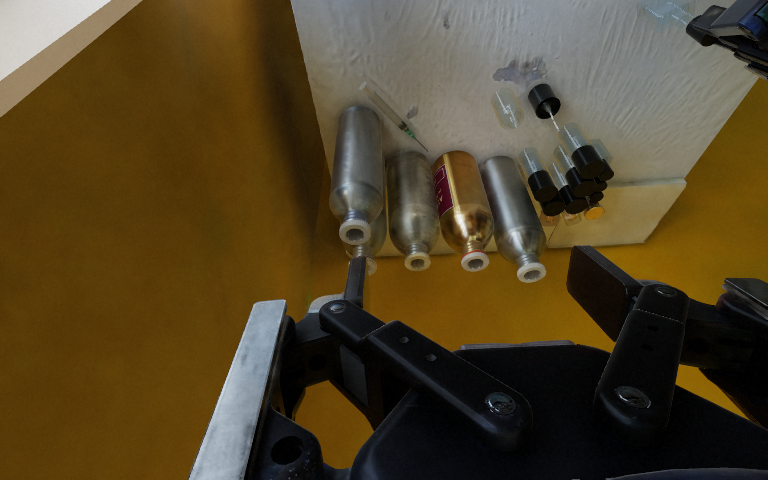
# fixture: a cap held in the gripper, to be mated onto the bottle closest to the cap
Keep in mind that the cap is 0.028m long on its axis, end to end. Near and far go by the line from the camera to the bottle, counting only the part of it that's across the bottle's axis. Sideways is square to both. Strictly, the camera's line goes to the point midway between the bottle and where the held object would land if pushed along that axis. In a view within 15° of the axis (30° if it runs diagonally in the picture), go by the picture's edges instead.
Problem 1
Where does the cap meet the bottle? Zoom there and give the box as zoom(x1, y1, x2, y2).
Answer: zoom(630, 0, 730, 100)
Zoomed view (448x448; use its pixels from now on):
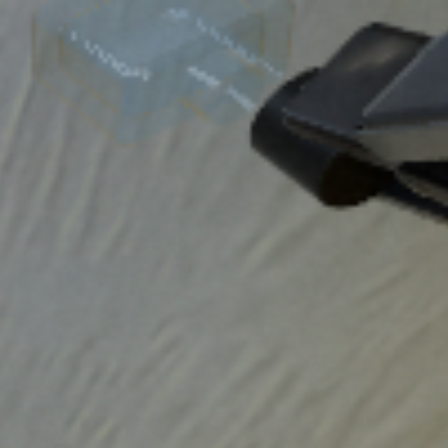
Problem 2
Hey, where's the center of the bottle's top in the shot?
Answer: (235, 96)
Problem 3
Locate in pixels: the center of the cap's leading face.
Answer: (299, 112)
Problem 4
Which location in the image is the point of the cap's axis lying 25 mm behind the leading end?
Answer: (364, 159)
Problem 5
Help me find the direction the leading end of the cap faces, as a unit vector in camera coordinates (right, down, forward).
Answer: [-0.04, -0.78, 0.63]
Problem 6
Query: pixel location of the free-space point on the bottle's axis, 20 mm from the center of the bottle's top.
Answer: (283, 129)
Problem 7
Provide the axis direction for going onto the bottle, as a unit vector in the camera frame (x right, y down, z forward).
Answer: [-0.02, -0.76, 0.65]
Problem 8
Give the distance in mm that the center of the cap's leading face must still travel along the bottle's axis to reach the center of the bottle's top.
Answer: 19 mm
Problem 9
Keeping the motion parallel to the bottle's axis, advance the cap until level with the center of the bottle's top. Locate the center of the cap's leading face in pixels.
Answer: (251, 81)
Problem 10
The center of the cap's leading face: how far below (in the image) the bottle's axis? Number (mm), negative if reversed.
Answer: -4
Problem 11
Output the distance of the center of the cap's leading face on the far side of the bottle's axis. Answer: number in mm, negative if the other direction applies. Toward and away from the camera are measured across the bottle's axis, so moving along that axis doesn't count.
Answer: 0
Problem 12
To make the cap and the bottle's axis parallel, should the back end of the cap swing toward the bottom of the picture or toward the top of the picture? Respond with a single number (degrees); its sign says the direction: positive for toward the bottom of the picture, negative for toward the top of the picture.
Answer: -1
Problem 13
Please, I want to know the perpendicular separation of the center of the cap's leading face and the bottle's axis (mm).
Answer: 4 mm
